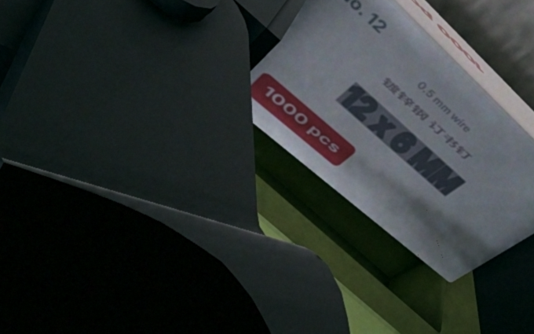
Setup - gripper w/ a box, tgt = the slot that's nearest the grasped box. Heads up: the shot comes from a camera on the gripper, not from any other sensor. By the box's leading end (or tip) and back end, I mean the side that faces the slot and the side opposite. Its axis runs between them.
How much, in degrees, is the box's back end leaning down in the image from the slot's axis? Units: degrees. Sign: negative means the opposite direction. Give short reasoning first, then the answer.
Leading end at [345, 168]
20 mm back along its center line: [428, 102]
If it were straight, that would be at [427, 109]
The difference has a component of 5.8 px up in the image
At about 6.19 px/mm, that's 5.8 / 6.19 = 0.9 mm
Its back end leans asin(0.9 / 20) = 3° that way, so its leading end points down in the image
So: -3

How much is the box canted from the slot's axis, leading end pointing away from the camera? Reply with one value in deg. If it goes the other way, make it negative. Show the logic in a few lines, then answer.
If it were straight, the box would be seen about 53° from end-on
It's seen about 59° from end-on
Its back end leans 59 - 53 = 6° away from the camera, so its leading end points toward the camera
So: -6

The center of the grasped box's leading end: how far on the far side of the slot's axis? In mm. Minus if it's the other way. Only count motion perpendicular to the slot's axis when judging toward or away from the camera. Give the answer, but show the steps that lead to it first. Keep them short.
Leading end at [345, 168], slot at [334, 187]
Gap along the axis ≈ 3.9 mm
Pushed straight in, it lands at [331, 178]
Its miss has a component of 2.6 px away from the camera
Scale that way ≈ 3.49 px/mm
Offset = 2.6 / 3.49 = 0.7 mm
So: 0.7

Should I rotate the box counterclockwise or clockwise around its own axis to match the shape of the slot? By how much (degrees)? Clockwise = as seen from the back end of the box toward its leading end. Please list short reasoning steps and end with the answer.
Across its leading end, its midline runs from [224, 67] to [448, 253]
Matched to the slot, that would run from [229, 61] to [448, 261]
So it's rolled about 4° counterclockwise
So: clockwise, 4 deg
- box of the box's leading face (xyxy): [207, 48, 450, 285]
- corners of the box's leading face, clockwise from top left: [238, 48], [445, 226], [450, 285], [207, 88]
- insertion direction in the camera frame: [-0.68, 0.55, 0.49]
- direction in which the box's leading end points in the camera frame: [-0.70, 0.61, 0.38]
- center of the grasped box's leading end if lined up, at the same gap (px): [349, 177]
